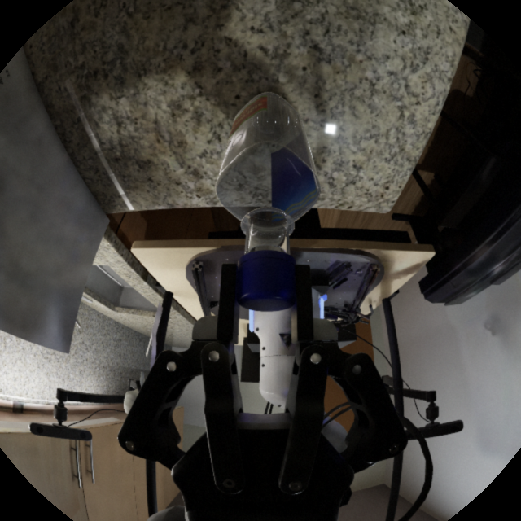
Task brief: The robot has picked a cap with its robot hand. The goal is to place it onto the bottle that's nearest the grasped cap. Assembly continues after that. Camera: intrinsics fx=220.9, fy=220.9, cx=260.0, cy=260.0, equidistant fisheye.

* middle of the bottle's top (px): (267, 256)
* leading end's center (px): (267, 264)
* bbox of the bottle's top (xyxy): [244, 243, 290, 267]
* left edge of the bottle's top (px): (244, 256)
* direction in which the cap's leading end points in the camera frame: [0.02, -0.89, 0.46]
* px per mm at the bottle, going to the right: 1.8
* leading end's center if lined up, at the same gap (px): (267, 267)
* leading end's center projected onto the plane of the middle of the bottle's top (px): (267, 253)

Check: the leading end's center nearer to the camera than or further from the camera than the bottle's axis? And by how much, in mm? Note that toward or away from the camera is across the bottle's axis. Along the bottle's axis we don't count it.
nearer, 3.4 mm

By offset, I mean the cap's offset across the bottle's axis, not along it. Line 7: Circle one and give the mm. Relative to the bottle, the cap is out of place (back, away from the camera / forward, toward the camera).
Forward, toward the camera, 3.4 mm

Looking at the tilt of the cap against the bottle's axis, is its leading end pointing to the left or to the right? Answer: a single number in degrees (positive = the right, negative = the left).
-1

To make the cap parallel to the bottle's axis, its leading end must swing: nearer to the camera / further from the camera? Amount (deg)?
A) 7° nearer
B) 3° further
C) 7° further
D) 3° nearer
B

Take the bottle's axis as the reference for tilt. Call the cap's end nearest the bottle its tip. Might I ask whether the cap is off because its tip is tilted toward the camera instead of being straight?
Yes
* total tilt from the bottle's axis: 3°
